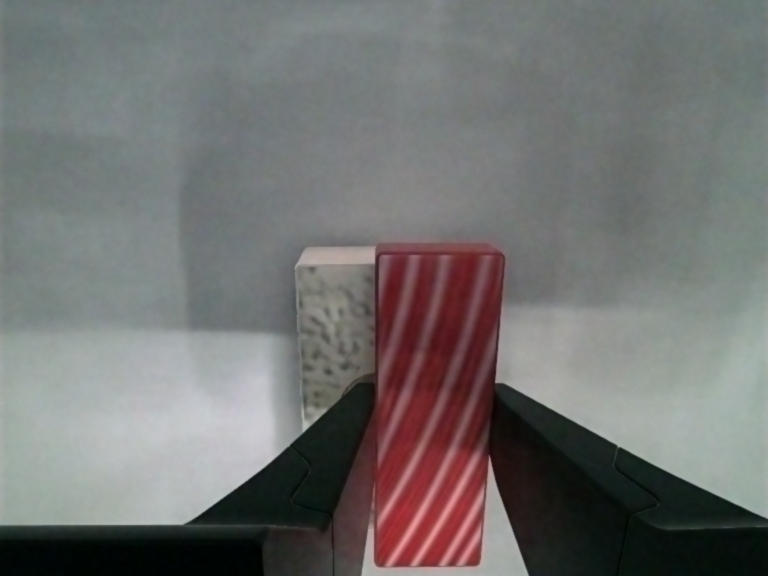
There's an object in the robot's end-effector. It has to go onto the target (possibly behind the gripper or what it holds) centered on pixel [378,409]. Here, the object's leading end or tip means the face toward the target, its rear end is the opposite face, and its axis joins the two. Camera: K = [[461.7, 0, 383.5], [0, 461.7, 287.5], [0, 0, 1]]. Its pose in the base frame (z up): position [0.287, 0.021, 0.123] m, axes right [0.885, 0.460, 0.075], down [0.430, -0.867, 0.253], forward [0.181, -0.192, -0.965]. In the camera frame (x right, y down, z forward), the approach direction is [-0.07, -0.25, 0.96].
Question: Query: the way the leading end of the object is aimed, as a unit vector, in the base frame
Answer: [0.04, 0.04, -1.00]
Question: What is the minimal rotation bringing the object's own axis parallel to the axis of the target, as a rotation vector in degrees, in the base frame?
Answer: [-2, 2, 0]
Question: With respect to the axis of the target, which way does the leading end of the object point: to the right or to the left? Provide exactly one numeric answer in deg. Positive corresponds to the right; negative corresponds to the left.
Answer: 3
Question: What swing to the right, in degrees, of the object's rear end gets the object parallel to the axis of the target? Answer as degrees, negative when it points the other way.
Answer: 3
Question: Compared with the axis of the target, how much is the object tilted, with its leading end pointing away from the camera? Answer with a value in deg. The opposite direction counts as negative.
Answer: 0
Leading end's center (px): (427, 400)
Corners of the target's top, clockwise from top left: (293, 264), (461, 262), (449, 529), (306, 536)
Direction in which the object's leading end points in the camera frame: [-0.02, -0.27, 0.96]
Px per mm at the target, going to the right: 4.2
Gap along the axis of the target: 1.5 mm
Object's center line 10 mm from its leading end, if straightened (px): (435, 423)
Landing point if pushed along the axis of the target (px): (426, 397)
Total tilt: 3°
